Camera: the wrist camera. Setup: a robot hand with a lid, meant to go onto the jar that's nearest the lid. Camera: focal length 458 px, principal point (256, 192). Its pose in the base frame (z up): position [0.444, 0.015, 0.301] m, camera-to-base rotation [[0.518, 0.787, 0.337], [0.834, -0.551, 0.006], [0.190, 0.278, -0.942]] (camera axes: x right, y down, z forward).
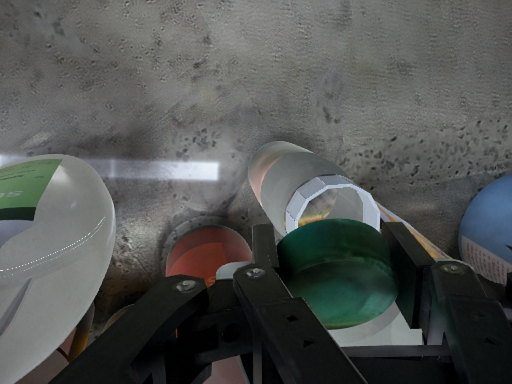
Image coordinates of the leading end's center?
(328, 257)
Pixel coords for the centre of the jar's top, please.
(338, 227)
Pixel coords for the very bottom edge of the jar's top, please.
(335, 269)
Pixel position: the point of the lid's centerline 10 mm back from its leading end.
(332, 280)
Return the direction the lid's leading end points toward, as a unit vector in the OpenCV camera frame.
[-0.03, -0.67, 0.74]
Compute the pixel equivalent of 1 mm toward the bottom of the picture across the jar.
2.4
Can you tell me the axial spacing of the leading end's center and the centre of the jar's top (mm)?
18.9
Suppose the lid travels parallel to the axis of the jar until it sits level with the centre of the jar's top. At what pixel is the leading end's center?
(312, 237)
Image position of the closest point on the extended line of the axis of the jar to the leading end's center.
(356, 245)
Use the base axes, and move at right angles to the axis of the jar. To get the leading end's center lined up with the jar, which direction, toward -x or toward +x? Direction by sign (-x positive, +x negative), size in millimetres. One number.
-2.5
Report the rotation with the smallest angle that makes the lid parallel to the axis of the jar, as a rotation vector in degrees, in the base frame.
[-21, -17, 0]
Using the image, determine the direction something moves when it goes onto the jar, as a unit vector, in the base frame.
[0.00, 0.00, -1.00]
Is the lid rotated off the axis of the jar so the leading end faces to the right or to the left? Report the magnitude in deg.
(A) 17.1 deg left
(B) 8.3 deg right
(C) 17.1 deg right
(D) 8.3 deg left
B
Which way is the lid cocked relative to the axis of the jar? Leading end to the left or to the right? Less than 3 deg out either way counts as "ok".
Right
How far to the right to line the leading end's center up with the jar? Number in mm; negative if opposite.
10.6
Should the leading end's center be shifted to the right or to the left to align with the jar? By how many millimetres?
10.6 mm right
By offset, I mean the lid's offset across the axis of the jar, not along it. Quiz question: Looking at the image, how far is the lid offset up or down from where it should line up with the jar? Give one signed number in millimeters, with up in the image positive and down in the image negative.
-3.6 mm
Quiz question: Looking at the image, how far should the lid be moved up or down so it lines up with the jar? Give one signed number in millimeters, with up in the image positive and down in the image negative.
+3.6 mm
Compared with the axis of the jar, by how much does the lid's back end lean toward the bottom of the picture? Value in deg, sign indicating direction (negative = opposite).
25.6
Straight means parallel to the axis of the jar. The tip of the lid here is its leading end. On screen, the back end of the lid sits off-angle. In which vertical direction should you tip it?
Up
